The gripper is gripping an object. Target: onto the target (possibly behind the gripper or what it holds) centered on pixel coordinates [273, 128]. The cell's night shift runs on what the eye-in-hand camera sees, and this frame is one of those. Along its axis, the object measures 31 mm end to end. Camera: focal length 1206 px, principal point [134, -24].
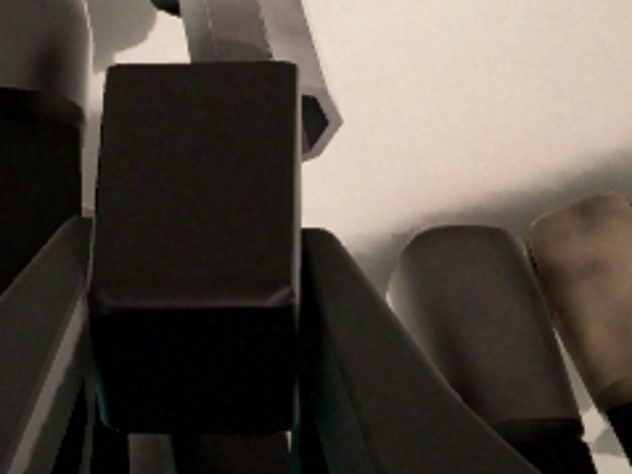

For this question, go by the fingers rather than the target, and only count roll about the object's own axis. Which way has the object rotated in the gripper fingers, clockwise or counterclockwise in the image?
Counterclockwise
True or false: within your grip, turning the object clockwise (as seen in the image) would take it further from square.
False
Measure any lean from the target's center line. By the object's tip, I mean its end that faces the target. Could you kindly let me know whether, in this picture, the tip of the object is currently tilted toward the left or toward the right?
The tip is tilted toward the right.
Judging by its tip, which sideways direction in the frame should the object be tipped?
Left
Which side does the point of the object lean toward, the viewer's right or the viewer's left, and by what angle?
The viewer's right, 7°
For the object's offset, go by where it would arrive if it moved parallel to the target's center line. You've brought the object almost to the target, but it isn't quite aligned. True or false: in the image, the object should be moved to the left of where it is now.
False
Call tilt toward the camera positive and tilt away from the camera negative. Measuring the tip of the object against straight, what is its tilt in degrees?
-14°
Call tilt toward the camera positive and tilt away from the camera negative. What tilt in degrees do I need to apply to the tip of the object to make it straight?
+14°
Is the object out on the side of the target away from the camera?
No
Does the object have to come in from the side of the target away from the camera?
No
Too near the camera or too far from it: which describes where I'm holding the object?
Too near the camera.
